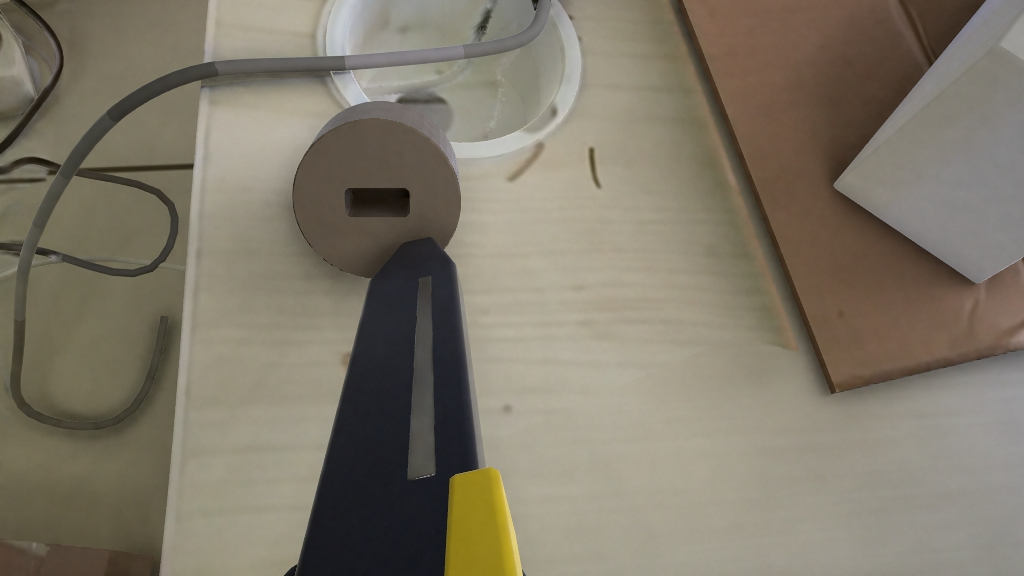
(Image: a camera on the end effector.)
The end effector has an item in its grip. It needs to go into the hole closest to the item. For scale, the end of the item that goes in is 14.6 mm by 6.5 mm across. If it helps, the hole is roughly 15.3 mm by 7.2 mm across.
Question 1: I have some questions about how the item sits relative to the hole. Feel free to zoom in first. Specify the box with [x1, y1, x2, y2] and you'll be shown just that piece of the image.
[250, 100, 490, 340]
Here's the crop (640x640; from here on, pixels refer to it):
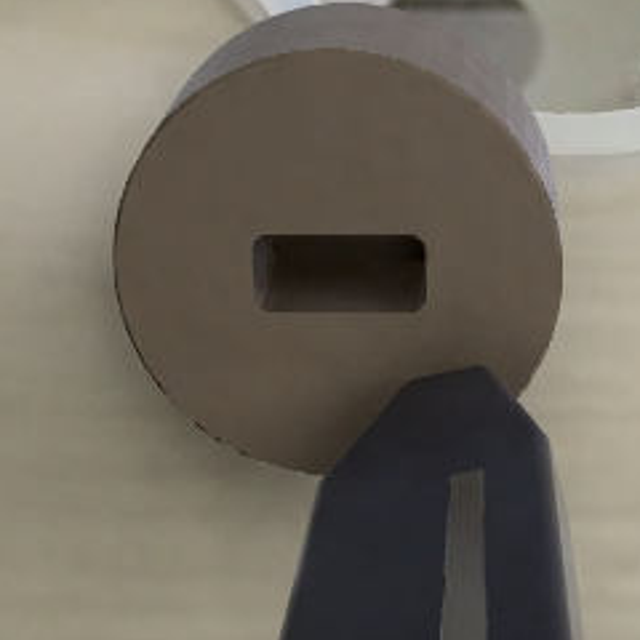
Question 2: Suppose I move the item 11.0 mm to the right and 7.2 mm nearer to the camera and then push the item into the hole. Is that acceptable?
Not yet. That move goes the wrong way. Turn the item 13° clockwise, as seen from its rear end. Shift the item 11.0 mm to the left and 7.2 mm nearer to the camera. Then guide it straight in.
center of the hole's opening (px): (339, 274)
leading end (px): (449, 384)
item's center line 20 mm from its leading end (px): (444, 472)
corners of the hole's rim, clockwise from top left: (250, 234), (425, 234), (427, 312), (255, 312)
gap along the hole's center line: 4.6 mm
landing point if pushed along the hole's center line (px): (450, 367)
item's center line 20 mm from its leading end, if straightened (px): (443, 467)
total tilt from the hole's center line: 1°
